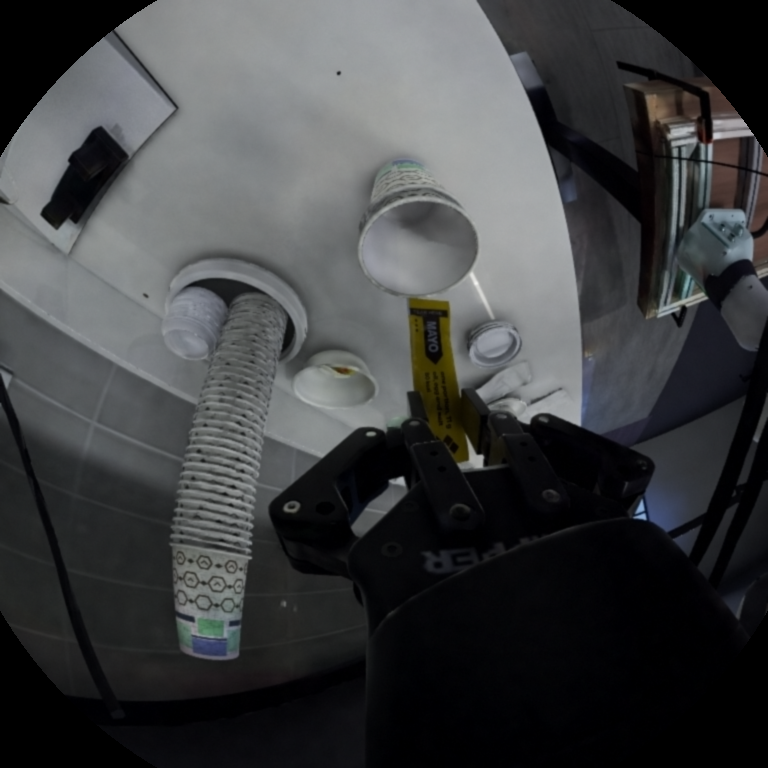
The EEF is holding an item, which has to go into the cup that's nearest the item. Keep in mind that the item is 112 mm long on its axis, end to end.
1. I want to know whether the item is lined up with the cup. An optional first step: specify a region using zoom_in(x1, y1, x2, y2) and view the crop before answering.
zoom_in(290, 130, 610, 450)
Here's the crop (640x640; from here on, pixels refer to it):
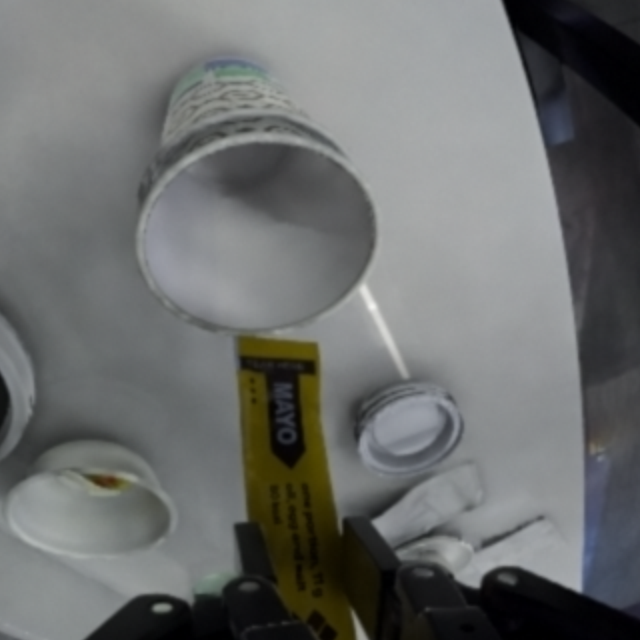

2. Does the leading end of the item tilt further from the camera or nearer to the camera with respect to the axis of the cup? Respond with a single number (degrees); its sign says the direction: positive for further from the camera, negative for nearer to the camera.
-8

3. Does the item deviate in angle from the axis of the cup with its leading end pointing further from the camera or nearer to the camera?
Nearer

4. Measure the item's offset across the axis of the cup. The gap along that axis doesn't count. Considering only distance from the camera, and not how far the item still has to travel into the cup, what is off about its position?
It is too far from the camera

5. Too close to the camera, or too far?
Too far.

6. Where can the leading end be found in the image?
(275, 338)

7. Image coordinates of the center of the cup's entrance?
(260, 246)

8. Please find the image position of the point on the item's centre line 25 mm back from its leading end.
(283, 399)

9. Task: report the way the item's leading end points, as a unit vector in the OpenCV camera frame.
[-0.03, -0.92, 0.39]

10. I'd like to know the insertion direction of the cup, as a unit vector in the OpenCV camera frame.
[-0.04, -0.85, 0.52]

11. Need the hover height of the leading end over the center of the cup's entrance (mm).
32

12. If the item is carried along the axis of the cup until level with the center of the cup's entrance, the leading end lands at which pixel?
(264, 282)

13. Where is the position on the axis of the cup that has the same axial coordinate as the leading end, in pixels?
(272, 301)
